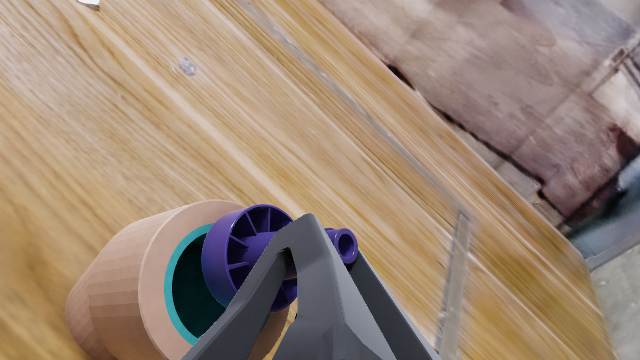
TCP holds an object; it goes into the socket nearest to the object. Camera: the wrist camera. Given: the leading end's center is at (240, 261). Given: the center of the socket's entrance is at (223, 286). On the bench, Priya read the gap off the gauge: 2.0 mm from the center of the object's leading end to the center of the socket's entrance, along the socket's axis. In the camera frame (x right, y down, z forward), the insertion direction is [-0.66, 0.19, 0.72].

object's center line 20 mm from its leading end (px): (278, 256)
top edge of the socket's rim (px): (218, 230)
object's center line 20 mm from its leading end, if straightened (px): (274, 256)
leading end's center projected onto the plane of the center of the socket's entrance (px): (236, 262)
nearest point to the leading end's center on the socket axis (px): (226, 286)
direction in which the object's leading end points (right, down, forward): [-0.72, 0.19, 0.67]
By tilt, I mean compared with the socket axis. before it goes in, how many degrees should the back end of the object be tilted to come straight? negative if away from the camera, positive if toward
+4°
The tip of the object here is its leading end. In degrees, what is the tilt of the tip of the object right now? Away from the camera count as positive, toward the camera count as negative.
-4°
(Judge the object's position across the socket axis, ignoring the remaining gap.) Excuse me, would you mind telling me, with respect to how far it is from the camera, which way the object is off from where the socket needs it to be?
Too far from the camera
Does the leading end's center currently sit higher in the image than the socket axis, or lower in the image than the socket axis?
higher
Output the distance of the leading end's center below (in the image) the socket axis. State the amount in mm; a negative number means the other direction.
-7.8
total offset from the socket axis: 10.1 mm
